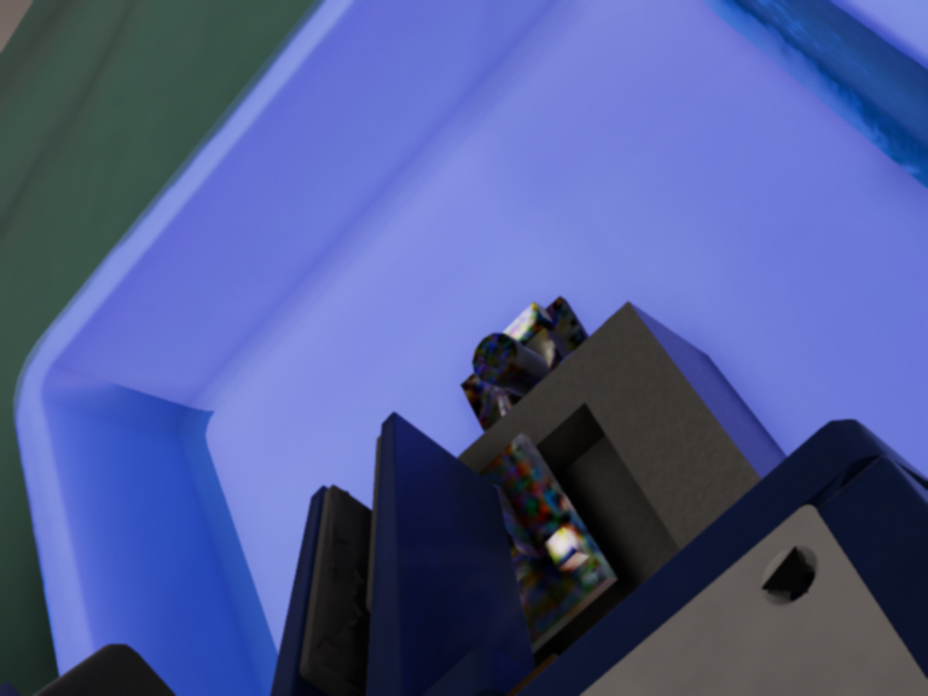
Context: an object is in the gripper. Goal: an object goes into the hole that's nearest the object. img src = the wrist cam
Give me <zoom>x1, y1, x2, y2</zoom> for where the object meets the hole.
<zoom>280, 156, 820, 696</zoom>
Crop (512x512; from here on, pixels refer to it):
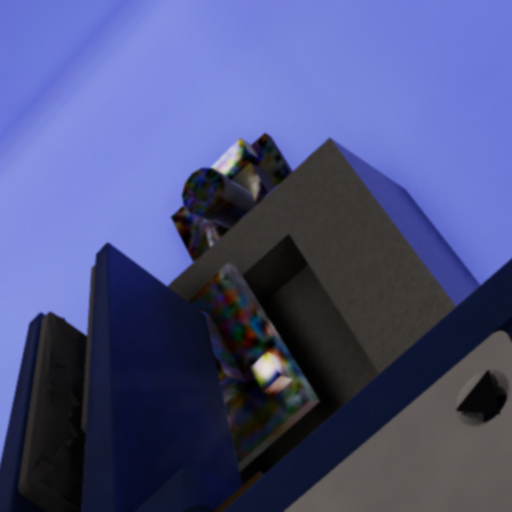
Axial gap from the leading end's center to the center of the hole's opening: 1.4 mm
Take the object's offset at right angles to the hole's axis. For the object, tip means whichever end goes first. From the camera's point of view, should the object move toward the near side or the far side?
Toward the near side.
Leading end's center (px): [214, 386]
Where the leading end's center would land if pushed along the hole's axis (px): [218, 387]
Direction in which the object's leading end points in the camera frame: [0.63, 0.33, 0.70]
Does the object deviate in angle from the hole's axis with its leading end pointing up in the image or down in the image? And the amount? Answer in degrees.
Down, 1°
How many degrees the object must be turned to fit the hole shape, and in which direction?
2° clockwise
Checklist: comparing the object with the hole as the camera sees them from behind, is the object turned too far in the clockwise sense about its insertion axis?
No
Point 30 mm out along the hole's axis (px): [176, 339]
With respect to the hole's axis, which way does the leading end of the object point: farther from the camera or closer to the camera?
Closer
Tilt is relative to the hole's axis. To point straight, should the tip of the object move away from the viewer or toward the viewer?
away
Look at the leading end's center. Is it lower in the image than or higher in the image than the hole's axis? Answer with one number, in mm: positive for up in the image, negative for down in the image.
-6.9
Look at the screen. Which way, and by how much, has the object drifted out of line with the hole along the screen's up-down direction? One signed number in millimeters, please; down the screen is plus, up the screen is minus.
+6.9 mm
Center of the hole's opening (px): [262, 365]
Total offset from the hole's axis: 12.1 mm
